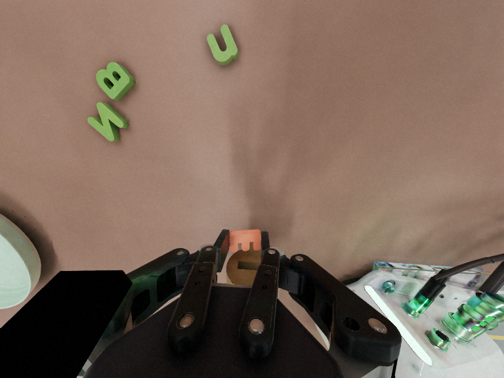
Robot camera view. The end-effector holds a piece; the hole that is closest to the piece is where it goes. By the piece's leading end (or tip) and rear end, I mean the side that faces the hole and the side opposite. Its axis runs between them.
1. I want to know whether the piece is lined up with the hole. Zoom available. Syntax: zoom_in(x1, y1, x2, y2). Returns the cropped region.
zoom_in(210, 210, 310, 310)
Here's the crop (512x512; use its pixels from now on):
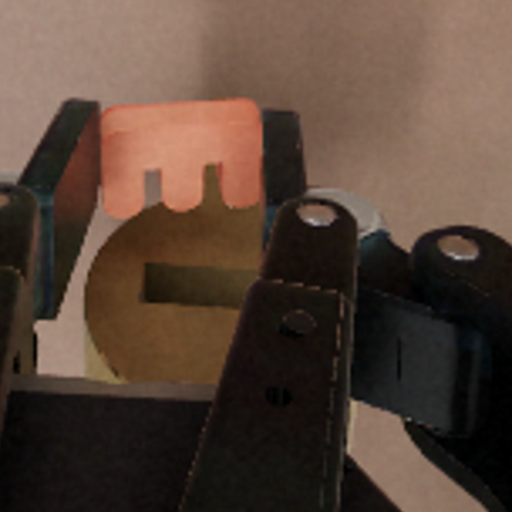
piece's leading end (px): (180, 200)
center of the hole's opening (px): (227, 287)
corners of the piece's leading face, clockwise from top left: (105, 191), (249, 181), (257, 208), (106, 220)
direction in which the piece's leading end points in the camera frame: [-0.05, 0.94, 0.34]
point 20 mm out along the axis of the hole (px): (233, 204)
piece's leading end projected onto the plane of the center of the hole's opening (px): (178, 249)

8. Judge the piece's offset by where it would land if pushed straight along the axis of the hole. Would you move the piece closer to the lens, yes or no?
Yes

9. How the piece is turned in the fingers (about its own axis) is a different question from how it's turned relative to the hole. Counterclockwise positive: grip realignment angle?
-11°

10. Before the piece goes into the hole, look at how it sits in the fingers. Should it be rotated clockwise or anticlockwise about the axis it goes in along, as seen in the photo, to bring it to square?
It should be rotated clockwise.

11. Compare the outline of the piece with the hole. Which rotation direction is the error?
Counterclockwise

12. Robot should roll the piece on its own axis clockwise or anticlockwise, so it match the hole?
clockwise
